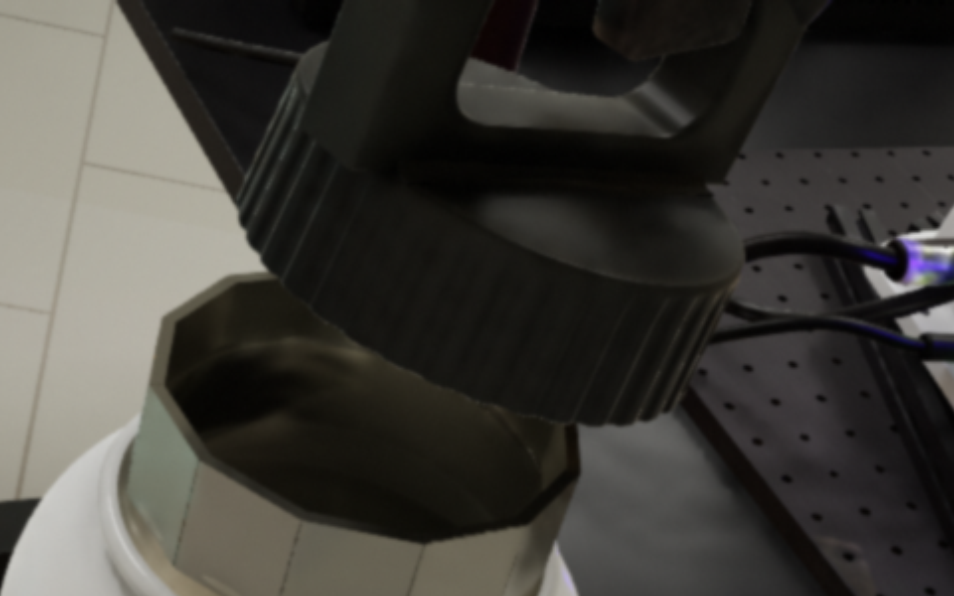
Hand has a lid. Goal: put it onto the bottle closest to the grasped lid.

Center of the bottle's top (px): (371, 393)
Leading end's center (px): (465, 289)
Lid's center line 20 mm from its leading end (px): (522, 168)
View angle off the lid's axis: 68°
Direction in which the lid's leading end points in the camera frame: [-0.40, 0.82, 0.41]
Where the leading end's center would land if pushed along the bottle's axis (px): (442, 364)

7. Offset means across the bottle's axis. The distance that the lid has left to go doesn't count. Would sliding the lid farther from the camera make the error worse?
Yes

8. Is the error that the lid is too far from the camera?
Yes

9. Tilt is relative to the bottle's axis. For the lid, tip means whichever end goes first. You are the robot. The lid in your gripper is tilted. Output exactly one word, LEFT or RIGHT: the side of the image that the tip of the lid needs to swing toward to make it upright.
RIGHT

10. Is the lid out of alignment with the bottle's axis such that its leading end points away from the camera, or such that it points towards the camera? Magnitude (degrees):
9° towards
